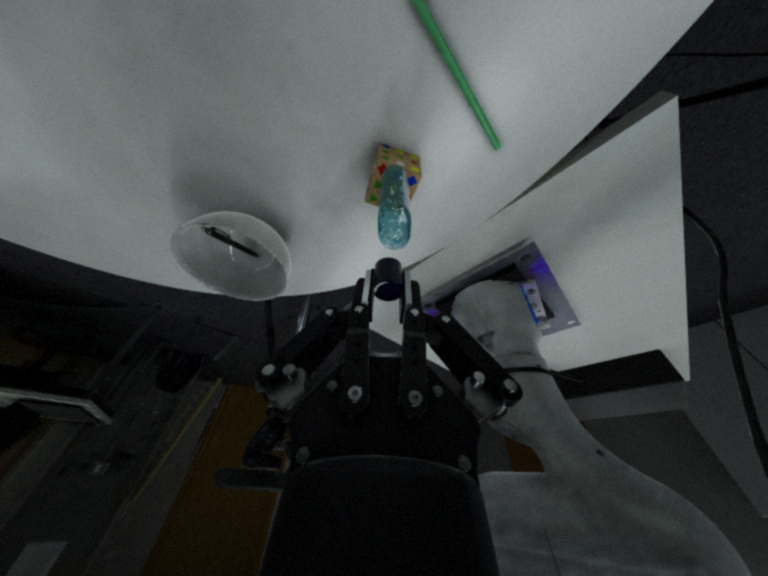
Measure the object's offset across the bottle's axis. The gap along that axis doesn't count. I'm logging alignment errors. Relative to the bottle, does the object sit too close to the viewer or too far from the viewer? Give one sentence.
It sits too far from the viewer.

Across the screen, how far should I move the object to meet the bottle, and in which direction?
4.2 mm to the right

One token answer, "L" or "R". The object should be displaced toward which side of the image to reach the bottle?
R
